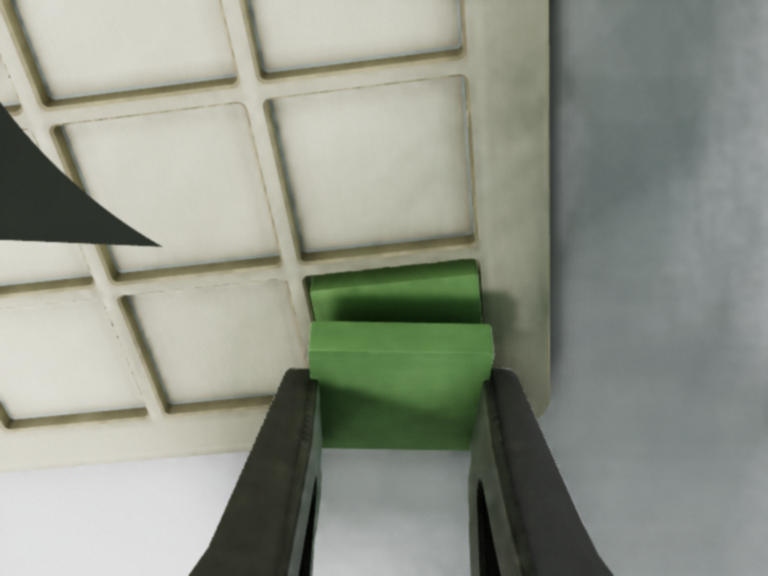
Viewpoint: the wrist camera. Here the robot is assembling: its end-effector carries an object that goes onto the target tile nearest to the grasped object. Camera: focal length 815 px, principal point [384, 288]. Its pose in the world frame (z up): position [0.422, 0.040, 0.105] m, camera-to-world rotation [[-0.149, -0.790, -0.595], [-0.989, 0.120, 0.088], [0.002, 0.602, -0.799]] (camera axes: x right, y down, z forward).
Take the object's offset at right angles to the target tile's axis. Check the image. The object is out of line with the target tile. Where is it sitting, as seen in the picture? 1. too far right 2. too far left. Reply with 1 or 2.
2
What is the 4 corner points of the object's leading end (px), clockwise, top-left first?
[310, 319], [491, 323], [473, 422], [318, 420]
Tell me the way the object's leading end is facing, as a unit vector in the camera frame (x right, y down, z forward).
[0.01, -0.74, 0.67]
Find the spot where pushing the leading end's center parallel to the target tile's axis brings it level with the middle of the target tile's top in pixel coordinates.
[397, 346]
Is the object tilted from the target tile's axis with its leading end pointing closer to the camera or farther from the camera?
closer
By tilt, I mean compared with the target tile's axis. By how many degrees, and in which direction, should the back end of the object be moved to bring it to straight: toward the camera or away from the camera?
11°, toward the camera
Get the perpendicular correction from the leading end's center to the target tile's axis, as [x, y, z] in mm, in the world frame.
[-0.2, -0.7, 0.0]
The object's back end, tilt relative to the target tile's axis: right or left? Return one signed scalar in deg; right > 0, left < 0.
-1
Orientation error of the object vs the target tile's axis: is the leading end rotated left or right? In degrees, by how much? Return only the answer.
right, 1°
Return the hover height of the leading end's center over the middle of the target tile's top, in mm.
6.4 mm
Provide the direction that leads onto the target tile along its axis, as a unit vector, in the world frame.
[0.00, 0.00, -1.00]
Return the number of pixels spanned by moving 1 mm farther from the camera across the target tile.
4.8
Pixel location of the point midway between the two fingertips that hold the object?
[398, 388]
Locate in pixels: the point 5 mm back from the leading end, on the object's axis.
[398, 403]
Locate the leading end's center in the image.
[398, 375]
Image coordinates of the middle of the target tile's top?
[402, 347]
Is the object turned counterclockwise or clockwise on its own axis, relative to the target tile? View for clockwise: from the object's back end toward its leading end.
clockwise
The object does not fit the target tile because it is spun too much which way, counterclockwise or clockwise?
clockwise
